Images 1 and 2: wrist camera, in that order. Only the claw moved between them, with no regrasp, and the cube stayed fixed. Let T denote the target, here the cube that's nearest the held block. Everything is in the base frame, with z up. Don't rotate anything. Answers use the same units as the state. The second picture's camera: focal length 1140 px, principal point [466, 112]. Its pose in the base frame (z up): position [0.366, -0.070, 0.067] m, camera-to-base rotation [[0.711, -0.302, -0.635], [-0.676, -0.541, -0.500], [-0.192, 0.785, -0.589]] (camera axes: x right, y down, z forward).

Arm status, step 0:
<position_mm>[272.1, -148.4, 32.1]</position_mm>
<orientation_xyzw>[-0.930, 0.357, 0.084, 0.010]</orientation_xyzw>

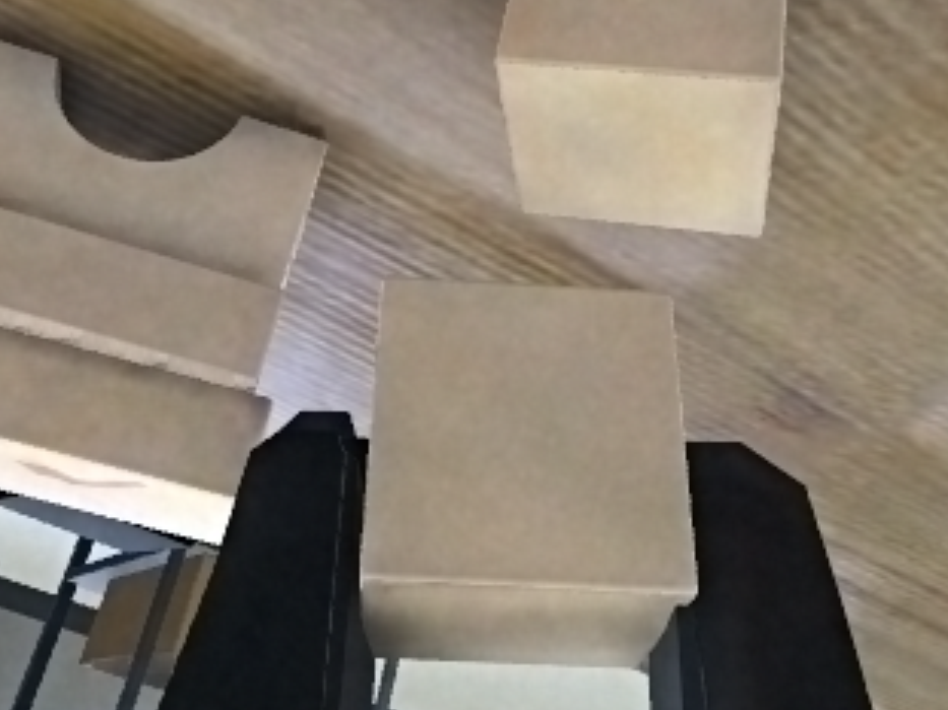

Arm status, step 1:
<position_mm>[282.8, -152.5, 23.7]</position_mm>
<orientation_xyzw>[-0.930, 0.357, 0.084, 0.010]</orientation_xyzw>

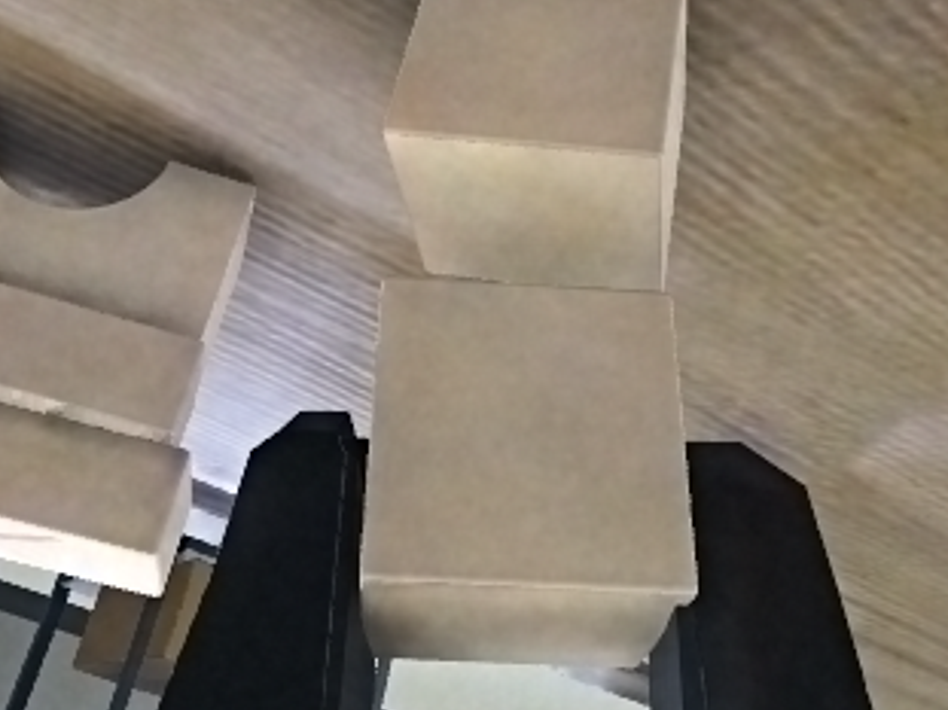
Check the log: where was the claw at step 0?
[272.1, -148.4, 32.1]

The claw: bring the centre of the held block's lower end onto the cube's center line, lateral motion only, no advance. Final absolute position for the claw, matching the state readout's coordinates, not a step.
[285.9, -148.6, 23.7]
